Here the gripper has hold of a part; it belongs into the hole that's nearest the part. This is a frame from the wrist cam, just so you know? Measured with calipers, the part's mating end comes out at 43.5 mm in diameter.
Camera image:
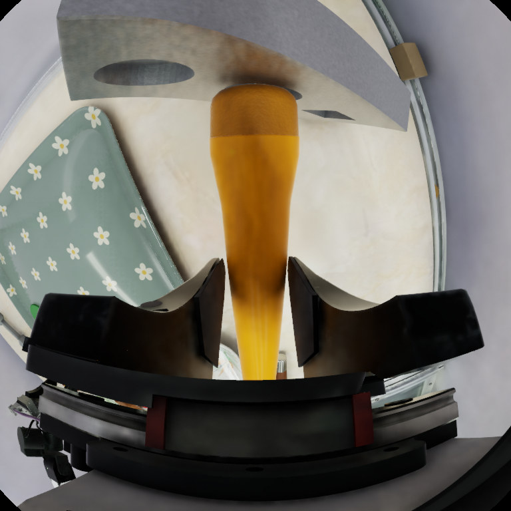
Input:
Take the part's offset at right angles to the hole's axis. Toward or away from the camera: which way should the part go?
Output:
Away from the camera

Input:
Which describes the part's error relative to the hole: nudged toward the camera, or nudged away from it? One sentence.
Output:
It's nudged toward the camera.

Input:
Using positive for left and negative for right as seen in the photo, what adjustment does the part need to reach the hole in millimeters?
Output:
-6 mm

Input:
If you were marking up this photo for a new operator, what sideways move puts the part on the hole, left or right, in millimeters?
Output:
Right, 6 mm

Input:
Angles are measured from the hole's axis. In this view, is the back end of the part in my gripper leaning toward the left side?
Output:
No
